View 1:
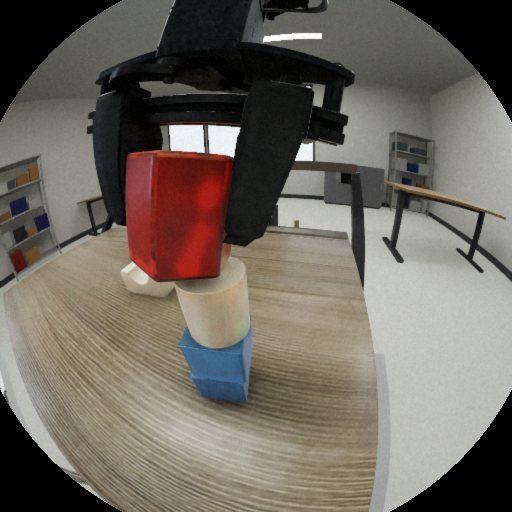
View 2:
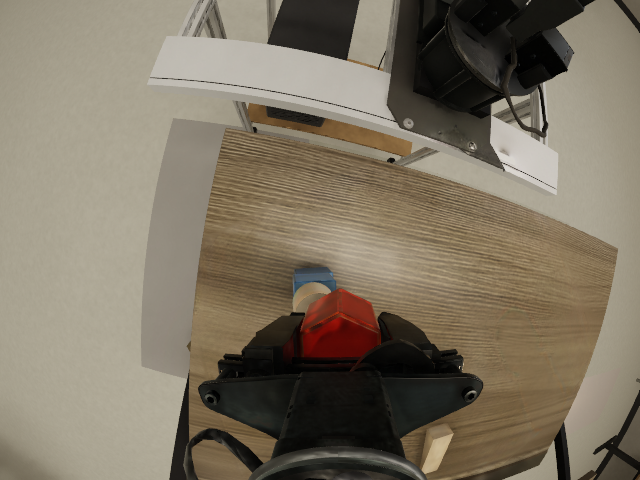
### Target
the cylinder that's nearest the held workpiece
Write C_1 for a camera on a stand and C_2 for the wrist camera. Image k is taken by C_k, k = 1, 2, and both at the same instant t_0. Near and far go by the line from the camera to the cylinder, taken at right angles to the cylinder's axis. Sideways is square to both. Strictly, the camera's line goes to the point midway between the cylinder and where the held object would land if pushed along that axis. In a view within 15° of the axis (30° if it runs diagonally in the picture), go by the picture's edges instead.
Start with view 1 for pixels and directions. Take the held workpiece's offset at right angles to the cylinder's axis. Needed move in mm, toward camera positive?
7 mm
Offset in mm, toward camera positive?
-7 mm
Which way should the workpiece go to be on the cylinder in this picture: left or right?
right
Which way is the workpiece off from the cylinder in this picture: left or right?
left
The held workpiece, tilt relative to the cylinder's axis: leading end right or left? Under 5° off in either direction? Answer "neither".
left
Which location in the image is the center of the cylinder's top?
(208, 270)
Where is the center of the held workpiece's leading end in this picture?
(181, 258)
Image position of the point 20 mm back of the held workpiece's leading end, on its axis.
(182, 209)
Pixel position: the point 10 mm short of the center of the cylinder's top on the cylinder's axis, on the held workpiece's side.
(204, 247)
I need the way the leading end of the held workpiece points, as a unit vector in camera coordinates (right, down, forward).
[-0.16, 0.90, 0.41]
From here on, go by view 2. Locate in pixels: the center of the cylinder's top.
(318, 316)
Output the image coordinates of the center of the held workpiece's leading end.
(339, 319)
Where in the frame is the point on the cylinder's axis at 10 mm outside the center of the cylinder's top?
(320, 321)
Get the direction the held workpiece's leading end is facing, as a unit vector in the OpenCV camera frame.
[0.06, -0.12, 0.99]
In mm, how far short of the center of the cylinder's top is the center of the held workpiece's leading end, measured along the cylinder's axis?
4 mm
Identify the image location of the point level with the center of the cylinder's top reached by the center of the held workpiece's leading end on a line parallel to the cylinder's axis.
(338, 317)
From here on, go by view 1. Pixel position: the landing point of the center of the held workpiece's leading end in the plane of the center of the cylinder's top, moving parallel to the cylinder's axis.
(183, 267)
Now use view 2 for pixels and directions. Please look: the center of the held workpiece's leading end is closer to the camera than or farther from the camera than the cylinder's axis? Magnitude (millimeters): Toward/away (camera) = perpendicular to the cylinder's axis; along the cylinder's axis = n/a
6 mm farther
